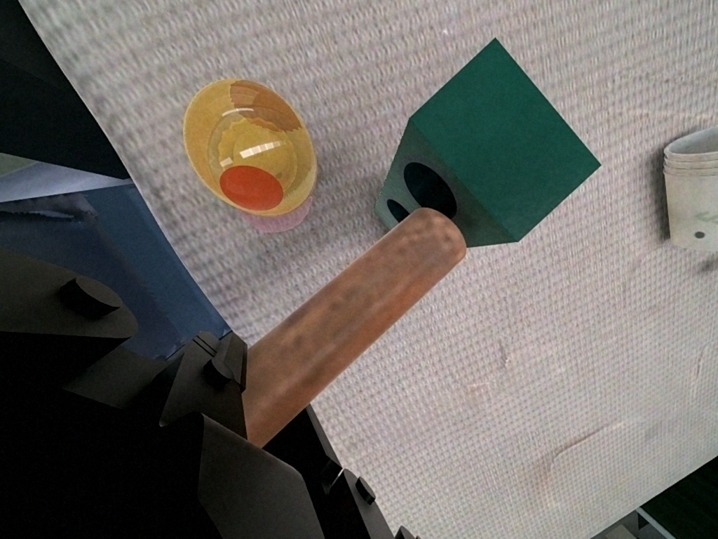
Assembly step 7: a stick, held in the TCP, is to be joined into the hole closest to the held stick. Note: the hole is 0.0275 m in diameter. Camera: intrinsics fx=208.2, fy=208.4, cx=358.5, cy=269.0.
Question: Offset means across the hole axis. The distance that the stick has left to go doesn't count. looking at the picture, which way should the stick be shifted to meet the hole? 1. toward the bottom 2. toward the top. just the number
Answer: 2
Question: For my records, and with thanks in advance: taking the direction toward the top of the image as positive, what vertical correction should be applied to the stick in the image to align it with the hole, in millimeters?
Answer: +14.6 mm
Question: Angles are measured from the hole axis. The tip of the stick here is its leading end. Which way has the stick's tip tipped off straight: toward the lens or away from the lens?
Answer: Away from the lens, by 10°.
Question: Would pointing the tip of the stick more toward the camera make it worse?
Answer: No
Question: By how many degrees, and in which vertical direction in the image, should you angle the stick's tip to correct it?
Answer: 2° up
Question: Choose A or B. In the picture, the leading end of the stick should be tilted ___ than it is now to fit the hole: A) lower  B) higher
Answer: B
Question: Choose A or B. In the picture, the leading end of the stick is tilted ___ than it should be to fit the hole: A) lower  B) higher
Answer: A
